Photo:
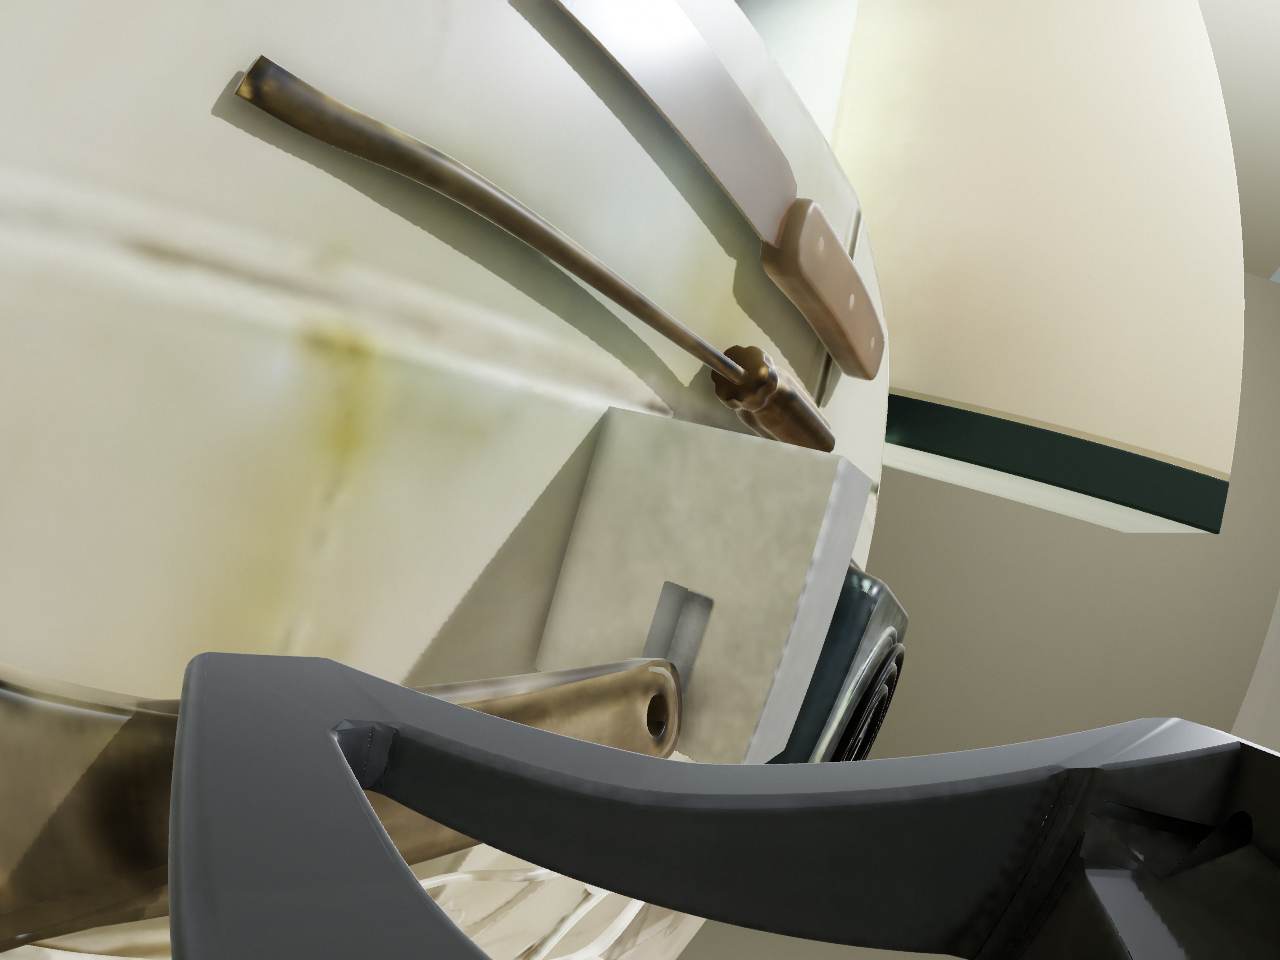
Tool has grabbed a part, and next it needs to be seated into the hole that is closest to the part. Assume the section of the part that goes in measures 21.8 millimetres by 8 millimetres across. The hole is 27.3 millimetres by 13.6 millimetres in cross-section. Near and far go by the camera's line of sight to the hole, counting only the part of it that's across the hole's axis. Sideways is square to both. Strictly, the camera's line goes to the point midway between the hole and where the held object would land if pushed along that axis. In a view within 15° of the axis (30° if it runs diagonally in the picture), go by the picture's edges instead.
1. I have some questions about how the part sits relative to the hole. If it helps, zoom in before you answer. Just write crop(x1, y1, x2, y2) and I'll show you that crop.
crop(450, 520, 800, 870)
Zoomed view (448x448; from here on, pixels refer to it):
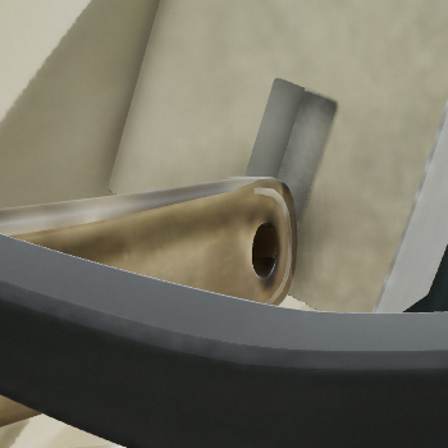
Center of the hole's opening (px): (283, 161)
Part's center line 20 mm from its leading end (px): (217, 253)
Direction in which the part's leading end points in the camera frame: [0.47, 0.21, 0.86]
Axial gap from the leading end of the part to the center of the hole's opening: 5.8 mm
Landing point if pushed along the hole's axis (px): (295, 231)
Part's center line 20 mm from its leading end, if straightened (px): (206, 256)
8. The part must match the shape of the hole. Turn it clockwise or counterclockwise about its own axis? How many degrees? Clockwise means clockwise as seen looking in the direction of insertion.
20.8 deg clockwise
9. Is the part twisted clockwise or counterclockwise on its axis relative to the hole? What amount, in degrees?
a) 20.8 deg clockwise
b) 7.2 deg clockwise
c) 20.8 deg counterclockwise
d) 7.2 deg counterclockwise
c
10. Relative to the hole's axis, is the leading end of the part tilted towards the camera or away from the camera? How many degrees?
6.3 deg away
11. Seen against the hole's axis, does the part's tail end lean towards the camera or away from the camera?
Towards
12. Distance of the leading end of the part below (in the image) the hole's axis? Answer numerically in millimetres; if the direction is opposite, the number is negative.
12.6
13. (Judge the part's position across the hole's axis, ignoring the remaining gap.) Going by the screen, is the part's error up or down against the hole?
The error is down on the screen.
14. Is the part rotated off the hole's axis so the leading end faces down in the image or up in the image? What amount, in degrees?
0.6 deg down
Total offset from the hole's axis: 12.7 mm
